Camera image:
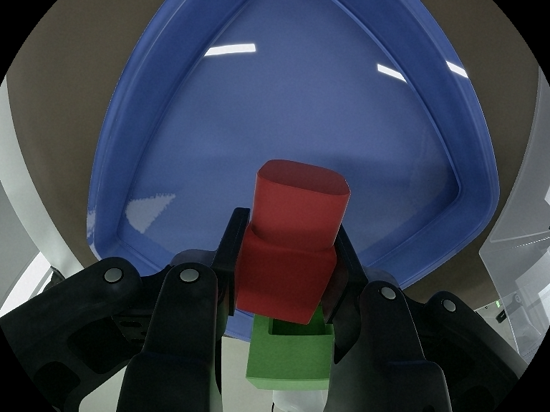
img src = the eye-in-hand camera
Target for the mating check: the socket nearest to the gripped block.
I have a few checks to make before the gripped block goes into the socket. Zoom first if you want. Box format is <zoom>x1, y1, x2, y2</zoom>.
<zoom>180, 130, 410, 360</zoom>
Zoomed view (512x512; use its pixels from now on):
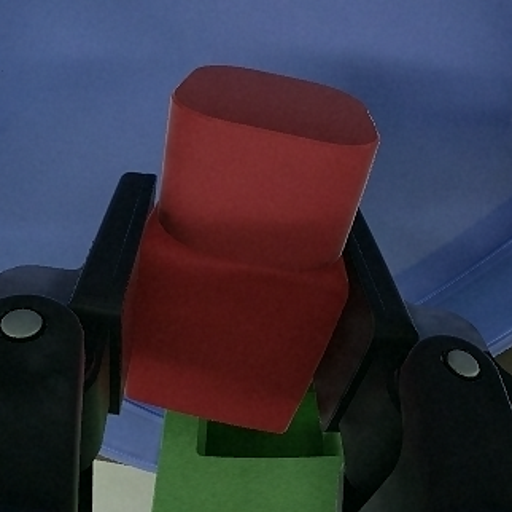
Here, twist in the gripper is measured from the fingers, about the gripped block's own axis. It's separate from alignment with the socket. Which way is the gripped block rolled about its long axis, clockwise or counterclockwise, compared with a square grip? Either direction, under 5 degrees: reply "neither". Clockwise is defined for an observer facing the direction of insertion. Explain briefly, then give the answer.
Across its leading end, its midline runs from (145, 341) to (290, 374)
Square in the fingers, that would run from (143, 347) to (290, 367)
So it's rolled about 7° clockwise
So: clockwise
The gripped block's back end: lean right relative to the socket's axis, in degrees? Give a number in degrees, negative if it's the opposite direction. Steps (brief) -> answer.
Leading end at (217, 359)
50 mm back along its center line: (269, 142)
If it were straight, that would be at (212, 159)
The difference has a component of 54.5 px right
At about 6.93 px/mm, that's 54.5 / 6.93 = 7.9 mm
Its back end leans asin(7.9 / 50) = 9° that way, so its leading end points left
So: 9
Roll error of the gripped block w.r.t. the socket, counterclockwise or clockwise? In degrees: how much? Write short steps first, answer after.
Across its leading end, its midline runs from (145, 341) to (290, 374)
Matched to the socket, that would run from (143, 347) to (290, 367)
So it's rolled about 7° clockwise
So: 7 degrees clockwise
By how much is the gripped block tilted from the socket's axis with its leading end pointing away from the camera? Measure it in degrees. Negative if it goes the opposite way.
-8
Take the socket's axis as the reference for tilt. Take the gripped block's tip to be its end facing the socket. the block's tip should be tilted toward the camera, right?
no
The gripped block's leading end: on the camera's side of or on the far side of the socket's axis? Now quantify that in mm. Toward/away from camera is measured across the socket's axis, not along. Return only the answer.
1.5 mm to the far side
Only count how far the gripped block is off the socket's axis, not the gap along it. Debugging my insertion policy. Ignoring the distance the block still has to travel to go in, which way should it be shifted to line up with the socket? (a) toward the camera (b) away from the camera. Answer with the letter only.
a
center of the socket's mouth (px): (274, 391)
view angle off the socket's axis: 28 degrees
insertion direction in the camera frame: [0.02, 0.83, 0.56]
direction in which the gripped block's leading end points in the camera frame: [-0.15, 0.88, 0.45]
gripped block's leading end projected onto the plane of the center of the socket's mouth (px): (218, 382)
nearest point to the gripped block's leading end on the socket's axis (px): (278, 368)
